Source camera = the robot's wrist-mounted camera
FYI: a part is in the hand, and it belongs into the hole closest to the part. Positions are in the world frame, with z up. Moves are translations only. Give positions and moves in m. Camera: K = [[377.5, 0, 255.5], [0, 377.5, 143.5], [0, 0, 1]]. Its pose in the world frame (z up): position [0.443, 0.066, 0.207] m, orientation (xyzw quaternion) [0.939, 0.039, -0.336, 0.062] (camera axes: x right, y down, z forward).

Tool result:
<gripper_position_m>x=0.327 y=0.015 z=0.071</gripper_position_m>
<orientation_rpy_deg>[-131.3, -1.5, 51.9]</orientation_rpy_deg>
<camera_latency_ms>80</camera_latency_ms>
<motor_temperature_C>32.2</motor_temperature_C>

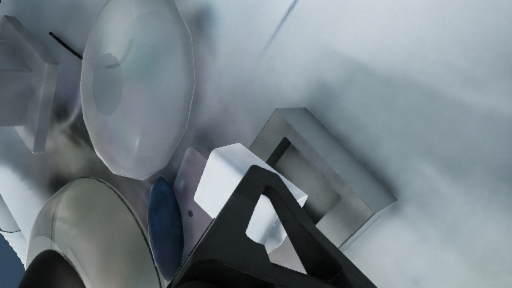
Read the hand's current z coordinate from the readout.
0.071 m
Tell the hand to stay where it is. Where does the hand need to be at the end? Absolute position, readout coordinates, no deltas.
x=0.327 y=0.015 z=0.071
